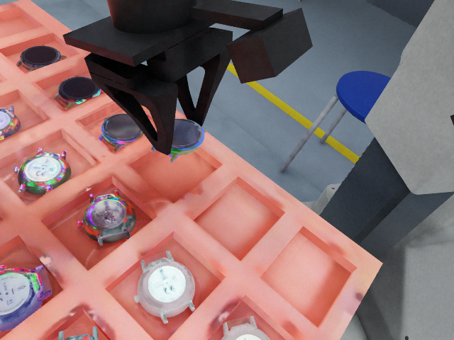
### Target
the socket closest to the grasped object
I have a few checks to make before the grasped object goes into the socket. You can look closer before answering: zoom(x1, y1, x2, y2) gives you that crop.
zoom(80, 80, 260, 260)
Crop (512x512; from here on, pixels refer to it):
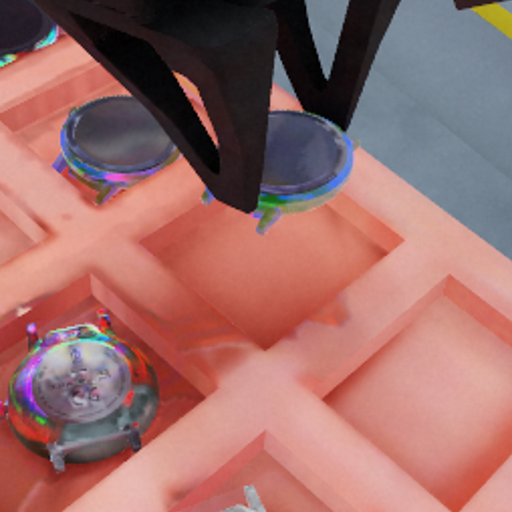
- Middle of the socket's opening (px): (276, 241)
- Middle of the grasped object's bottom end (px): (284, 176)
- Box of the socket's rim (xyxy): [136, 147, 406, 352]
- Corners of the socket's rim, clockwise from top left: (136, 242), (285, 147), (406, 240), (264, 352)
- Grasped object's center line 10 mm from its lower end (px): (283, 152)
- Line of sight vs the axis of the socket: 40°
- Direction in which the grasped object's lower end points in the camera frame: [-0.07, 0.69, 0.72]
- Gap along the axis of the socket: 32 mm
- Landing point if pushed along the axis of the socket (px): (276, 243)
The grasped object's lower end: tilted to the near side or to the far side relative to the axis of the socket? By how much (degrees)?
Near side, 3°
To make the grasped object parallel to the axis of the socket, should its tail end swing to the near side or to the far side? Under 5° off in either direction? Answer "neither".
neither
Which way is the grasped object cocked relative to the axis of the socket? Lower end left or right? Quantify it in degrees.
Right, 6°
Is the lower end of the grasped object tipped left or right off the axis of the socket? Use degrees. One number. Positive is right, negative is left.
+6
